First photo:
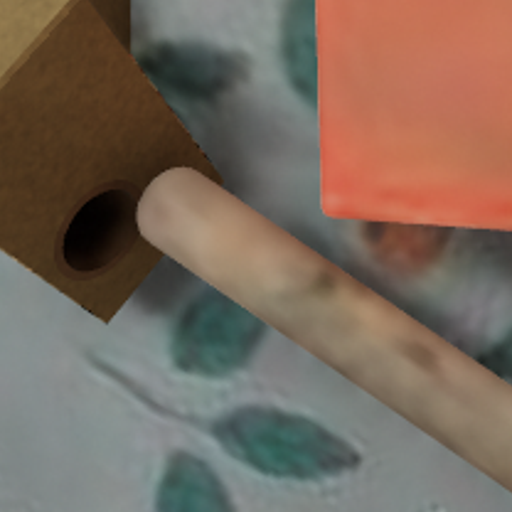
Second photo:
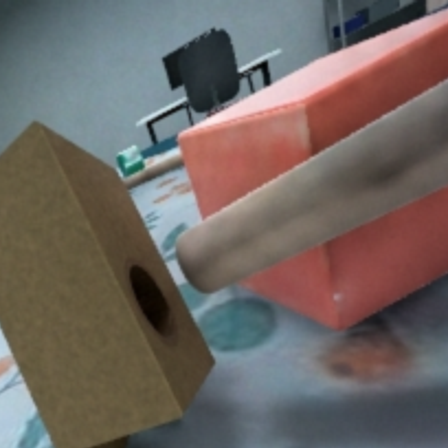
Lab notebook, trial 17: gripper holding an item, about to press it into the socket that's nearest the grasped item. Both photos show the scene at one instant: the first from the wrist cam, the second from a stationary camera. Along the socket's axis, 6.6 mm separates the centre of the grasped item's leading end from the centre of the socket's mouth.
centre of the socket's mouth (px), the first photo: (101, 231)
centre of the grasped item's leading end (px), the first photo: (156, 194)
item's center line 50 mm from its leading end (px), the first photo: (362, 336)
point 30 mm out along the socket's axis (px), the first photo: (221, 312)
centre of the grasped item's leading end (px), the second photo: (182, 270)
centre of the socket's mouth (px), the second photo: (153, 300)
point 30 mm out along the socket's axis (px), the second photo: (288, 229)
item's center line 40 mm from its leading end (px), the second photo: (367, 175)
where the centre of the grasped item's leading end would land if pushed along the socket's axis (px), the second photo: (159, 283)
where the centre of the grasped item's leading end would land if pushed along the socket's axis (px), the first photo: (130, 177)

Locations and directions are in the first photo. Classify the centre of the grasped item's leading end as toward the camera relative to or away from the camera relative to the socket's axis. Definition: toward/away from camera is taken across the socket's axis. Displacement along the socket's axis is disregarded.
toward

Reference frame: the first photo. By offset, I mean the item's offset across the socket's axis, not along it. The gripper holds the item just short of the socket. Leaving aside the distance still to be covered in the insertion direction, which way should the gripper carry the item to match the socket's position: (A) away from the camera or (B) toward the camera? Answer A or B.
A

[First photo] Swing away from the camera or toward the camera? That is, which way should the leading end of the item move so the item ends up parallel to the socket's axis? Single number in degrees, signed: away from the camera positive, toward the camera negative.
1

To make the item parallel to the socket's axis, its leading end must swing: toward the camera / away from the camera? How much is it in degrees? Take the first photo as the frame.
away, 1°

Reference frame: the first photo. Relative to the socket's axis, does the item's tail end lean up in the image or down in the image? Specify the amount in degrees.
0°

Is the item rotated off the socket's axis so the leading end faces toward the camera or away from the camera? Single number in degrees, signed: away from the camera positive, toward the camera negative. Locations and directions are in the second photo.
0

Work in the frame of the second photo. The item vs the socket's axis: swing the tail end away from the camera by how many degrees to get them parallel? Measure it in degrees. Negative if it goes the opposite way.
0
